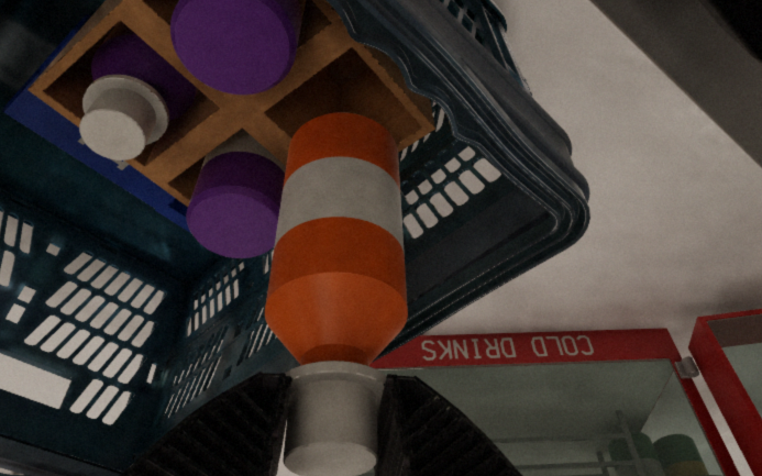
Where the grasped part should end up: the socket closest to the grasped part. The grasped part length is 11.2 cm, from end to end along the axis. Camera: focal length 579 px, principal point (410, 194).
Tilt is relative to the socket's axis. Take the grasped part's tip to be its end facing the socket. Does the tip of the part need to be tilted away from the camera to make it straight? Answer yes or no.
yes
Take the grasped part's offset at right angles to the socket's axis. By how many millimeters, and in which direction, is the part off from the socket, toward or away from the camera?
3.4 mm toward the camera
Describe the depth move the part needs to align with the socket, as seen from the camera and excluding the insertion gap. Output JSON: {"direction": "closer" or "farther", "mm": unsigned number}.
{"direction": "farther", "mm": 3.4}
